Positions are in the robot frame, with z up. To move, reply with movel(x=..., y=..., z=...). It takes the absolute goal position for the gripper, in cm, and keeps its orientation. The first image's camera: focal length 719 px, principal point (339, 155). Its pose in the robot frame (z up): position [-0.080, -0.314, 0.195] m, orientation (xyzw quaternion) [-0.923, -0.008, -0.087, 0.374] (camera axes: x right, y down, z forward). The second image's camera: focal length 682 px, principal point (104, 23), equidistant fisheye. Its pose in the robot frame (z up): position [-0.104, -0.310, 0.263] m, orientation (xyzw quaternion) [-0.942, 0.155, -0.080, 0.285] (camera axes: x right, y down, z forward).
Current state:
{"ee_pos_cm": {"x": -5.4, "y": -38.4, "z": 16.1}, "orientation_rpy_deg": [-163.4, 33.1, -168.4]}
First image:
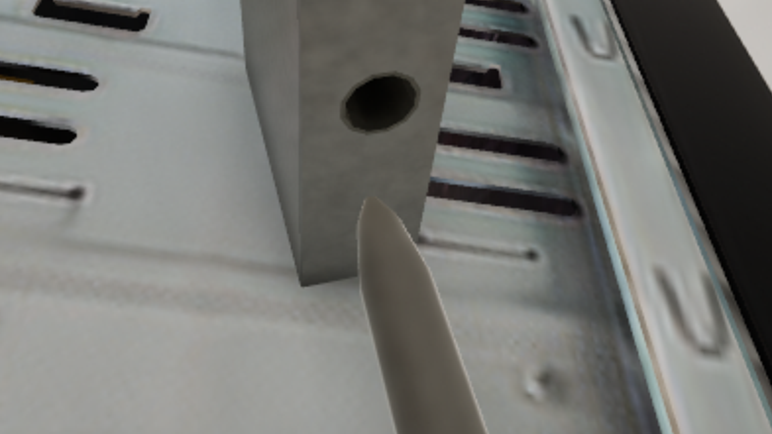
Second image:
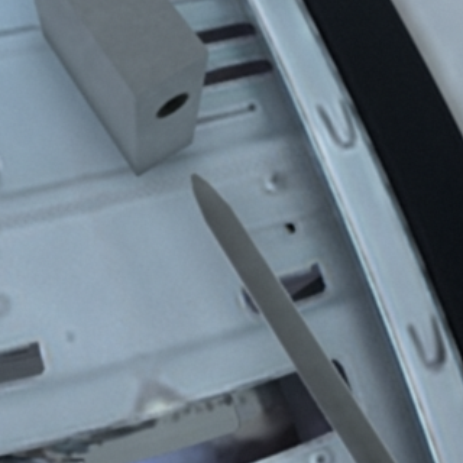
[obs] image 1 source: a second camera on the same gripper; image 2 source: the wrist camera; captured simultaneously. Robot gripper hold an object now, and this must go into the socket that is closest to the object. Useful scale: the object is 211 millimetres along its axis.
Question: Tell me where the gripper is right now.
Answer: {"x": -5.4, "y": -38.4, "z": 16.1}

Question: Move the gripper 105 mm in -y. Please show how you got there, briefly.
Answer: Now at {"x": -5.4, "y": -38.4, "z": 16.1}
Move by {"x": 0.0, "y": -10.5, "z": 0.0}
x: -5.4 + 0.0 = -5.4
y: -38.4 - 10.5 = -48.9
z: 16.1 + 0.0 = 16.1
Answer: movel(x=-5.4, y=-48.9, z=16.1)
